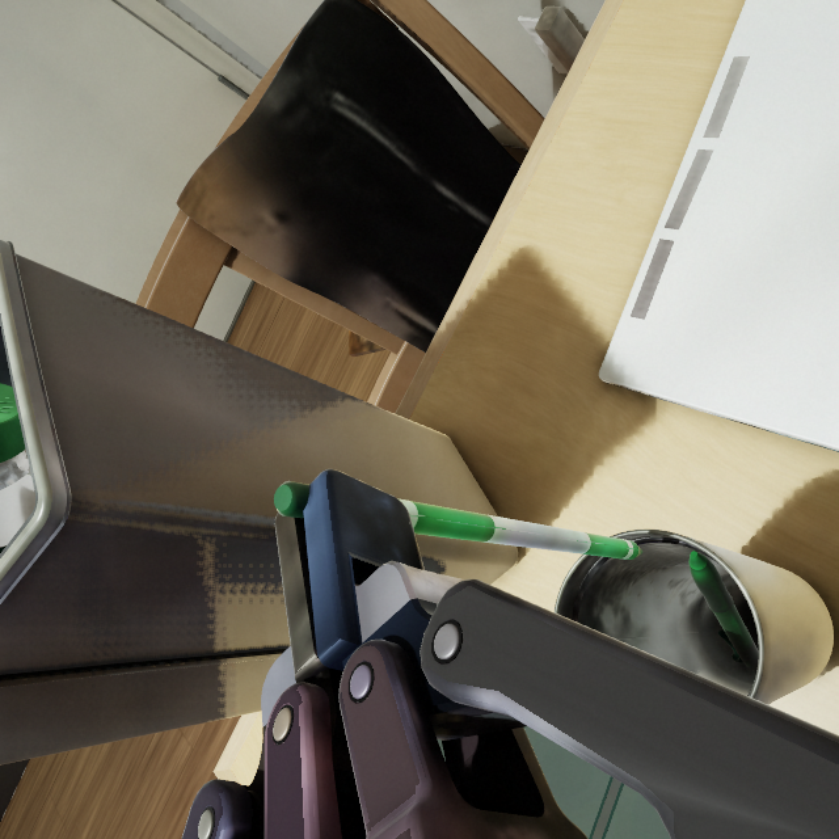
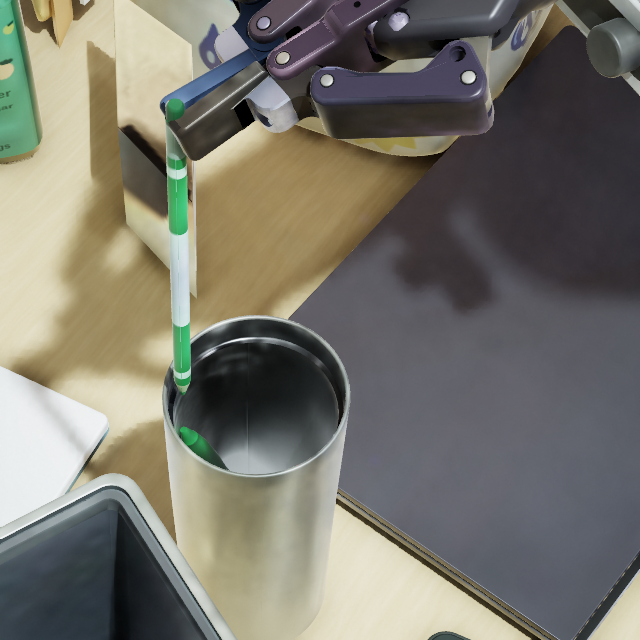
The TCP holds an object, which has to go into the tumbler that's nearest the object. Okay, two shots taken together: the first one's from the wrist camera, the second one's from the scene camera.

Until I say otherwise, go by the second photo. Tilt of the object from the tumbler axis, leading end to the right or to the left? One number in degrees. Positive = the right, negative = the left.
-1
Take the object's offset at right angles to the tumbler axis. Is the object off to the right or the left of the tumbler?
It's off to the left.
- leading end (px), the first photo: (640, 551)
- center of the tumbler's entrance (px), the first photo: (648, 634)
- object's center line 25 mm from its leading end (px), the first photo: (616, 548)
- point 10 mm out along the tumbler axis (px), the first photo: (639, 635)
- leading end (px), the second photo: (182, 393)
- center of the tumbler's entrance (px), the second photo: (256, 394)
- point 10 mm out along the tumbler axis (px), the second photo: (256, 381)
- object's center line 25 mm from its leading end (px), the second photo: (182, 361)
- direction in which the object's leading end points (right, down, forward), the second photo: [-0.05, 0.56, 0.83]
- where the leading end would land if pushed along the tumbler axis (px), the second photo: (182, 394)
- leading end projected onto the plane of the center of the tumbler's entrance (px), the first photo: (640, 551)
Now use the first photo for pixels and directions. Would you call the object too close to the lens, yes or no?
No
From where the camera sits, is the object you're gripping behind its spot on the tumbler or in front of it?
Behind
